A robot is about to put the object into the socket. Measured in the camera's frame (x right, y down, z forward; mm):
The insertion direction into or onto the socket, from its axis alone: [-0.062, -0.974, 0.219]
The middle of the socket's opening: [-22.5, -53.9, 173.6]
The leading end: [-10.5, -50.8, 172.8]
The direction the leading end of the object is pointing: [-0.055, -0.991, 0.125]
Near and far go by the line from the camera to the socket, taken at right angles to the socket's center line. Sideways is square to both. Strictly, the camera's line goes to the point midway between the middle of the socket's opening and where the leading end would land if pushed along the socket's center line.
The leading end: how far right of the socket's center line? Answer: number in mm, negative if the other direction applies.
12

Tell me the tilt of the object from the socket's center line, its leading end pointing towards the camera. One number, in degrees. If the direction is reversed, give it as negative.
5

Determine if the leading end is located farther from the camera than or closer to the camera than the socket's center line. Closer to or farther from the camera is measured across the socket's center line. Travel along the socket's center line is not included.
Closer
